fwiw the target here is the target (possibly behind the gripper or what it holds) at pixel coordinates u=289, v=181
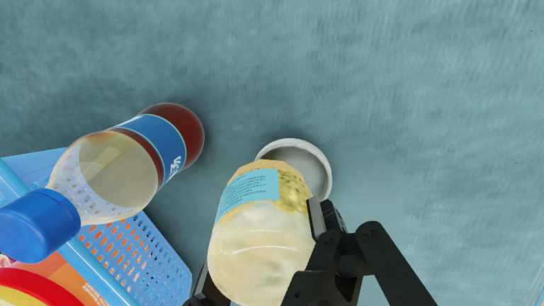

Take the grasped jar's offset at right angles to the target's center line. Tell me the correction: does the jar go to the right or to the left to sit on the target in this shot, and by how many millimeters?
To the right, 14.4 millimeters
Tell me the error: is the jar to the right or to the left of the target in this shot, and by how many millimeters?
To the left, 14.4 millimeters
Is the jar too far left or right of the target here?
left
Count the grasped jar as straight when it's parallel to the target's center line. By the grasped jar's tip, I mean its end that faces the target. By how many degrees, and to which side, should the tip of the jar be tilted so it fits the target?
10° to the right
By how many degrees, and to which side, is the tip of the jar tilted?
10° to the left
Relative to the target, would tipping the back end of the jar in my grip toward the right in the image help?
No
